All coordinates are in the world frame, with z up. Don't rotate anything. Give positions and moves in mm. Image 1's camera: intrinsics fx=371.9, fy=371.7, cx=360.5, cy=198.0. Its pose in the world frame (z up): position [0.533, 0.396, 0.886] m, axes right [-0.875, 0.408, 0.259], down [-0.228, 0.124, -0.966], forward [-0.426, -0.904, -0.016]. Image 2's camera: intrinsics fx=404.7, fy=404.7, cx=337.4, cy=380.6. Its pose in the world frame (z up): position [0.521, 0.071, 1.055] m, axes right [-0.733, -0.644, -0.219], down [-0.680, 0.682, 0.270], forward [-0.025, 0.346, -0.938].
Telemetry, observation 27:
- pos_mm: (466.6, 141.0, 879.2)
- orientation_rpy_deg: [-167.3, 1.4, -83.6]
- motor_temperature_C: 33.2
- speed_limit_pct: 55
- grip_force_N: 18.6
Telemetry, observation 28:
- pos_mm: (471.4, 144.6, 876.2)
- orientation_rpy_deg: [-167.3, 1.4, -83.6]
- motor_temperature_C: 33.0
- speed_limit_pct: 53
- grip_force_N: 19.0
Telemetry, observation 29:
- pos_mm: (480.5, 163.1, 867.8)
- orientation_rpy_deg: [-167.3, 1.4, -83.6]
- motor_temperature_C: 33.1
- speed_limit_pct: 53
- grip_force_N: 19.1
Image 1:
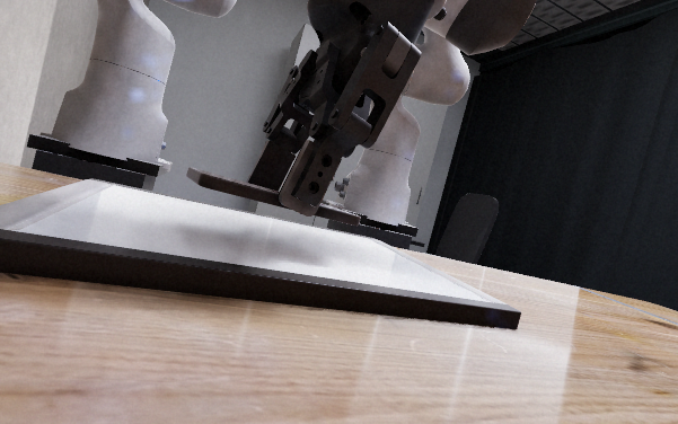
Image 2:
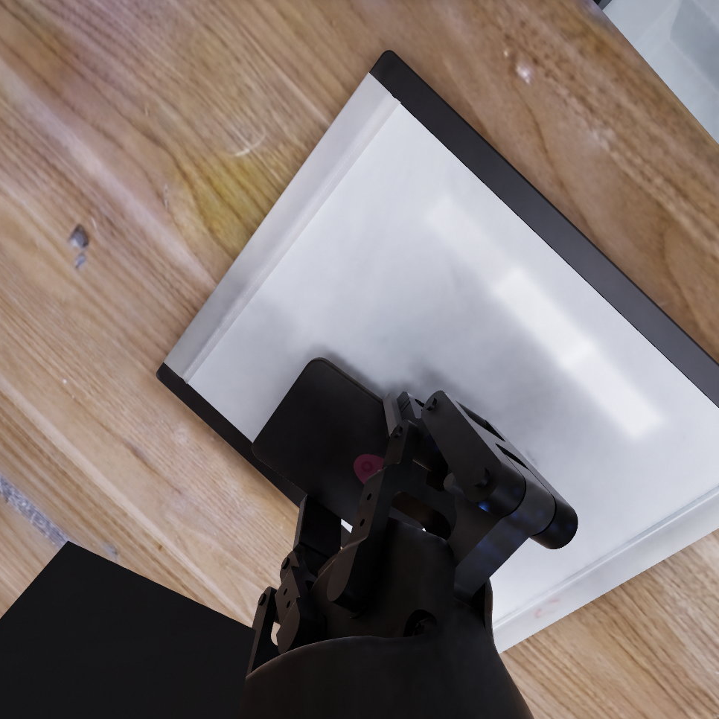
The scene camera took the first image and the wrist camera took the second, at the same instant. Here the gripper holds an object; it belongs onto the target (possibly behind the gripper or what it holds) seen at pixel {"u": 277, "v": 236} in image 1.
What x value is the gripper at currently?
480.5 mm
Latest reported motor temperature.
33.1 C
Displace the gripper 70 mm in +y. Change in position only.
(0.0, 70.0, 0.0)
